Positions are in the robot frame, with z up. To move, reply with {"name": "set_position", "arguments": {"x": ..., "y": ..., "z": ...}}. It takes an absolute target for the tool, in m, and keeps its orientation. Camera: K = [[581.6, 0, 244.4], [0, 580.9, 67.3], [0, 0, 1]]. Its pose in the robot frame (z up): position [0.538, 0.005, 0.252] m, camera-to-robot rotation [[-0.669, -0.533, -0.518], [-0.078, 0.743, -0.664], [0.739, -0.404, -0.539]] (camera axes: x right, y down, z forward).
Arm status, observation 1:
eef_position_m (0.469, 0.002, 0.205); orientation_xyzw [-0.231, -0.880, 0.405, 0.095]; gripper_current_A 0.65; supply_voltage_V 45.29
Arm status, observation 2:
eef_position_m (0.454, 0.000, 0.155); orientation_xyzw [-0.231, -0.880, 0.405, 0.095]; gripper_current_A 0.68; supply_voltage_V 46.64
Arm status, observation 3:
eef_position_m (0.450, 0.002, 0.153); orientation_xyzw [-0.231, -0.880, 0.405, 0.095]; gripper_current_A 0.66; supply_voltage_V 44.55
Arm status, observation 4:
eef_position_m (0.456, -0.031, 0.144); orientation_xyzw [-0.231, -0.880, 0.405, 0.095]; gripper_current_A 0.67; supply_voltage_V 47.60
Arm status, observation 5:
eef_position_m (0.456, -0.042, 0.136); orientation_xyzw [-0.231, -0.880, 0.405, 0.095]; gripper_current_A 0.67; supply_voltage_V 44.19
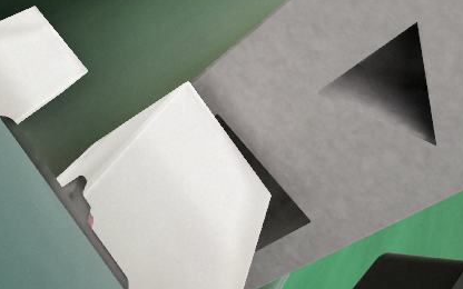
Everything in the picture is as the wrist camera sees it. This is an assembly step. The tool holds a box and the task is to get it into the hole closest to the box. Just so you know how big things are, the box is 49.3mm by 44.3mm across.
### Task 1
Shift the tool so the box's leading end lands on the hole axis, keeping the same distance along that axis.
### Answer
{"name": "set_position", "arguments": {"x": 0.440, "y": -0.033, "z": 0.137}}
